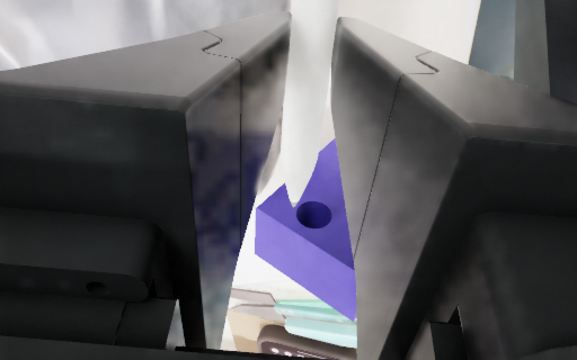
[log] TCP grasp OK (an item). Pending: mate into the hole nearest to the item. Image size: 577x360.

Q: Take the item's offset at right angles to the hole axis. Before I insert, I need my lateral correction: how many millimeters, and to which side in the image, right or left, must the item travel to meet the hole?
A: 7 mm, right

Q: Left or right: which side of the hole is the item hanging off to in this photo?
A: left

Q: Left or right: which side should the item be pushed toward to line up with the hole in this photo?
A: right

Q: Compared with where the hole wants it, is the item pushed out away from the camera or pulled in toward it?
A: Pulled in

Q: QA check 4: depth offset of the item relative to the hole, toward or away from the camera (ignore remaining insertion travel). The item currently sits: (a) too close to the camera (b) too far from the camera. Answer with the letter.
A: a
